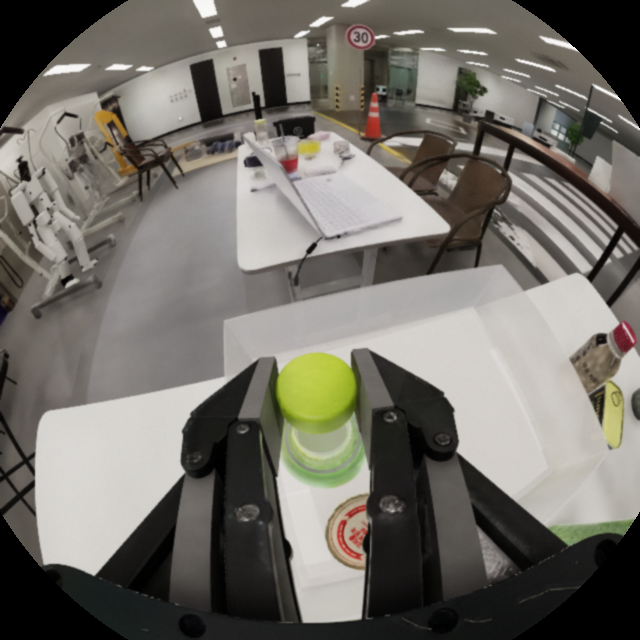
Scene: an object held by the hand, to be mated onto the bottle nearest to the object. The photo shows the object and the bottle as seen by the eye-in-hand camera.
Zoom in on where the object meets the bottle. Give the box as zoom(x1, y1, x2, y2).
zoom(250, 330, 400, 480)
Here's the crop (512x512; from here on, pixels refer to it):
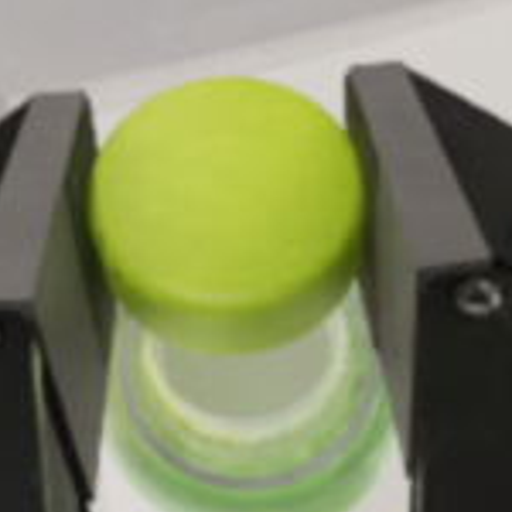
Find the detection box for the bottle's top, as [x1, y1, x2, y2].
[148, 237, 337, 420]
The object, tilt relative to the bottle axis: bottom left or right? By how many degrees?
right, 1.0°
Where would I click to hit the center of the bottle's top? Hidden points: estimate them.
(242, 326)
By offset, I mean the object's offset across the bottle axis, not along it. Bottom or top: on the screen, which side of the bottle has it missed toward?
top
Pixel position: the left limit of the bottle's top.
(146, 326)
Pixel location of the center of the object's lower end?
(231, 236)
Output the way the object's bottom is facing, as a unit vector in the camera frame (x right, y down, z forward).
[0.06, 0.72, 0.69]
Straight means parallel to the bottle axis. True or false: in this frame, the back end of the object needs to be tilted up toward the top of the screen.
False
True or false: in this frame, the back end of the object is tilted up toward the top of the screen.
True
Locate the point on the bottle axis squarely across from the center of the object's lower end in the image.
(235, 285)
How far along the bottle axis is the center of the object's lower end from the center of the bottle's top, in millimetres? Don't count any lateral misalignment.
Can't tell exactly from nearly end-on: about 17 to 30 mm. A look from the side would help.
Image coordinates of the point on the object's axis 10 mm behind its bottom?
(225, 191)
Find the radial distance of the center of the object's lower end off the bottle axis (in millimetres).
6.0 mm
